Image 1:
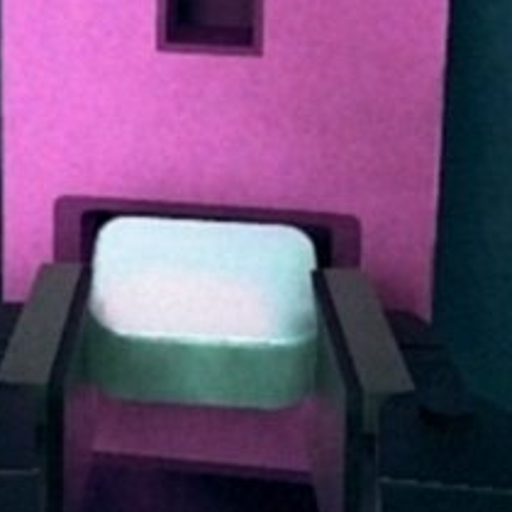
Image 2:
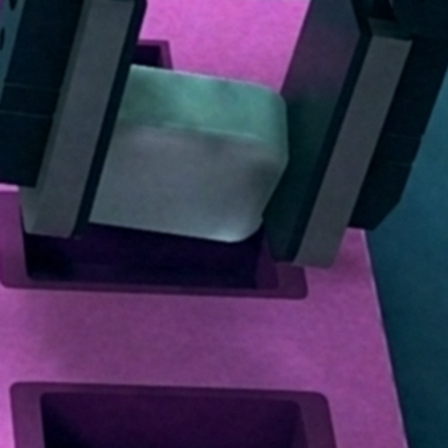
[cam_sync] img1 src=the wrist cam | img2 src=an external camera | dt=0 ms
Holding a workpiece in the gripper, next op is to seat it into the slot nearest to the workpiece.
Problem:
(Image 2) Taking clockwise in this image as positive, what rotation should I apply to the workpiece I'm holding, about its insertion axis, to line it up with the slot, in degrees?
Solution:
-2°
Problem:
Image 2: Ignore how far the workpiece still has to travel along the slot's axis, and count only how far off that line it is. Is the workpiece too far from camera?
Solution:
Yes
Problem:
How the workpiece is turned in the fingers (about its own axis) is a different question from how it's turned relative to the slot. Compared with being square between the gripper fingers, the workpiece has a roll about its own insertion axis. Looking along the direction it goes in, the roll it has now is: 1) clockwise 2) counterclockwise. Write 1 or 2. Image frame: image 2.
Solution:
1
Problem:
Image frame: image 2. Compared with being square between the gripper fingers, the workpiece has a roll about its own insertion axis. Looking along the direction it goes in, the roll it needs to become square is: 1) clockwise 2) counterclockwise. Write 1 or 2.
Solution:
2
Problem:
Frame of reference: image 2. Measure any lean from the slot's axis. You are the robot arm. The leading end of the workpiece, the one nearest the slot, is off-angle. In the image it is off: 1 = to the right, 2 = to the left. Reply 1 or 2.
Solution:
2
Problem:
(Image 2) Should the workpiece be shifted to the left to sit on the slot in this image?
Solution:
No
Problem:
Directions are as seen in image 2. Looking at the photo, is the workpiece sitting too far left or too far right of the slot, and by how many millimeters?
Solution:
Too far left, 0.6 mm
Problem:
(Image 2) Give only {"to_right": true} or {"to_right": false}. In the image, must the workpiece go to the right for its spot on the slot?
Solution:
{"to_right": true}
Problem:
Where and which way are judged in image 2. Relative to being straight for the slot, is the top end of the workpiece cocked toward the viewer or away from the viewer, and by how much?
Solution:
Toward the viewer, 11°
